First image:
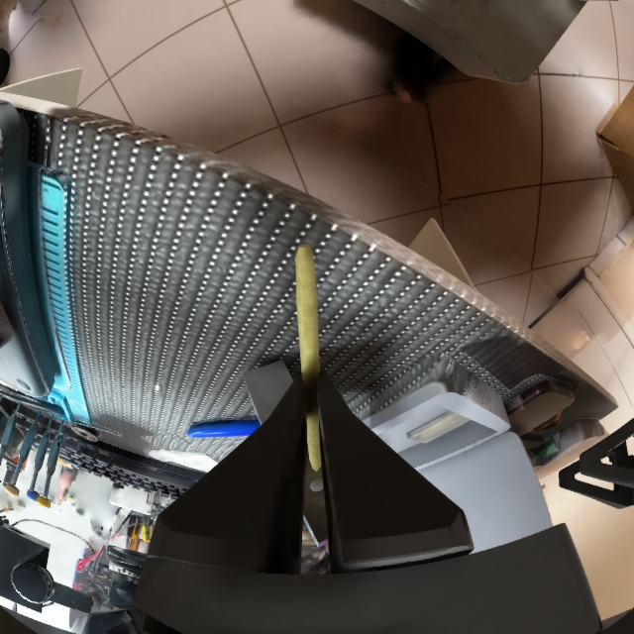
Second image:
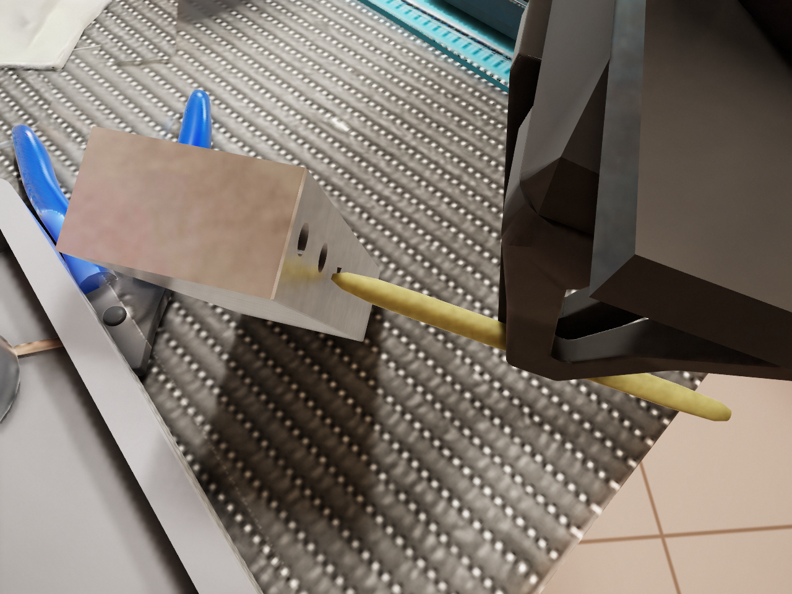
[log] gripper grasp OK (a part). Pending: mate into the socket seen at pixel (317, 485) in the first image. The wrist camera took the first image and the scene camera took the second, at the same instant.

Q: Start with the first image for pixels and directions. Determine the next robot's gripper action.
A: Swing the part's back end 16° towards the camera, pivoting on its leading end. Shift the part 7 mm towards the camera. Then slide it straight in.
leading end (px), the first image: x=316, y=470
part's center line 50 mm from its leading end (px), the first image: x=312, y=396
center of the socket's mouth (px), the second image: x=322, y=257
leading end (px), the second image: x=331, y=276
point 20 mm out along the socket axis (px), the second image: x=409, y=276
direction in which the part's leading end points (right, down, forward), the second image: [-0.94, -0.33, -0.11]
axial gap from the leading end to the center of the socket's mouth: 1 mm
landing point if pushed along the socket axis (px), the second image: x=326, y=275
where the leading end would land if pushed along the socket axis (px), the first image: x=316, y=470
